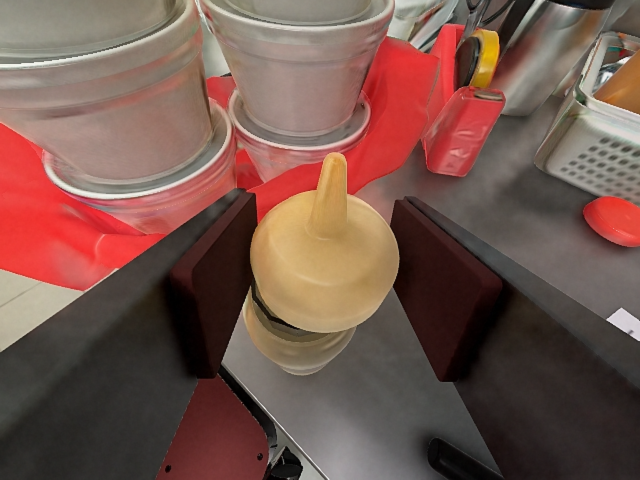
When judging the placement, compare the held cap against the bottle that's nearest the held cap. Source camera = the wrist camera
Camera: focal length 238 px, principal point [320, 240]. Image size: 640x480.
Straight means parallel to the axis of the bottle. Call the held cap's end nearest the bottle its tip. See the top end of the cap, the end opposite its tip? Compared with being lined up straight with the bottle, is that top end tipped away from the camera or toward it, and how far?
Away from the camera, 5.8 degrees.

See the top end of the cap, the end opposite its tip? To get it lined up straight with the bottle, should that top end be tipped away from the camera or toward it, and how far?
Toward the camera, 5.8 degrees.
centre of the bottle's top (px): [302, 275]
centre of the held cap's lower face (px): [322, 267]
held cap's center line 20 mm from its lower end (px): [327, 227]
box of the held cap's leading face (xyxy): [256, 218, 387, 334]
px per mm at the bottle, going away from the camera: 2.6
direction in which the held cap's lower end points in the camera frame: [-0.05, 0.60, 0.80]
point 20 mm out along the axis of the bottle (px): [301, 247]
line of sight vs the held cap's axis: 30.8 degrees
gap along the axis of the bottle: 7.5 mm
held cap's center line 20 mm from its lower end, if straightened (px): [327, 234]
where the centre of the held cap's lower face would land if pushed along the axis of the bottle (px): [321, 276]
